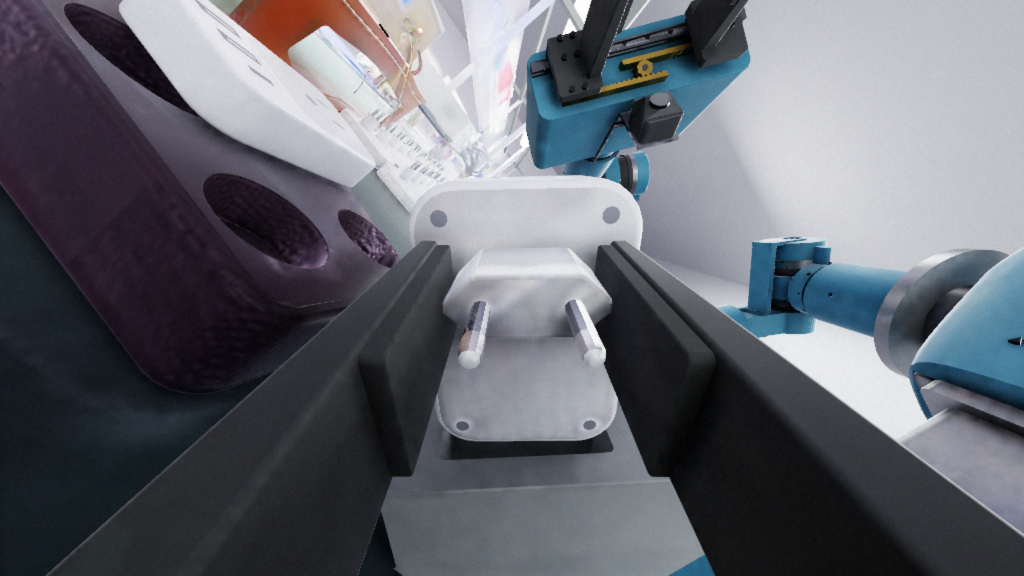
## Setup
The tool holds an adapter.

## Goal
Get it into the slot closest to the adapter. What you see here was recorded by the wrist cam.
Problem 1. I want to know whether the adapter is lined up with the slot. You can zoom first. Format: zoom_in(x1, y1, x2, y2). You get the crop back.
zoom_in(300, 0, 790, 490)
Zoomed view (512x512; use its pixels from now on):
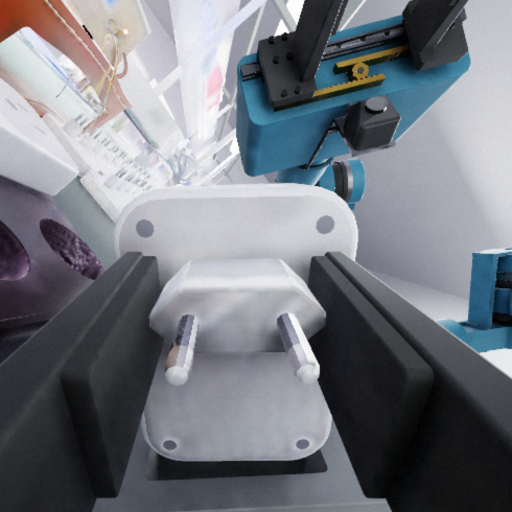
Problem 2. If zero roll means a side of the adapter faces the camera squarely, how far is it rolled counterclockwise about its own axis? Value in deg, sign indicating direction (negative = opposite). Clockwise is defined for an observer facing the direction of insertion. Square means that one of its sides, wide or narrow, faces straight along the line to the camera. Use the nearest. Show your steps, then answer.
Across its leading end, its midline runs from [172, 438] to [298, 438]
Square to the camera, that would run from [172, 437] to [299, 439]
So it's rolled about 1° counterclockwise
Answer: 1
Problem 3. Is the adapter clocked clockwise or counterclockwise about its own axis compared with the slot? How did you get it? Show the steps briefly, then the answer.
Across its leading end, its midline runs from [172, 438] to [298, 438]
Matched to the slot, that would run from [171, 442] to [297, 434]
So it's rolled about 4° clockwise
Answer: clockwise
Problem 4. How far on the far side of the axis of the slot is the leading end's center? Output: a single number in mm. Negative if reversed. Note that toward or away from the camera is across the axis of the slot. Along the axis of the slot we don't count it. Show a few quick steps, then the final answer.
Leading end at [235, 438], slot at [235, 448]
Gap along the axis ≈ 2.6 mm
Pushed straight in, it lands at [235, 443]
Its miss has a component of 4.4 px farther from the camera
Scale that way ≈ 2.27 px/mm
Offset = 4.4 / 2.27 = 1.9 mm
Answer: 1.9
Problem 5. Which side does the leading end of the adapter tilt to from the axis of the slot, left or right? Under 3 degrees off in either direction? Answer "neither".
neither
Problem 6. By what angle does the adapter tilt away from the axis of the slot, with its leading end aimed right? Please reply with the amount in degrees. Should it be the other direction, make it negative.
1
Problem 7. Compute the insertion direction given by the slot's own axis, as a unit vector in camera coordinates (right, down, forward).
[0.00, 0.92, 0.39]
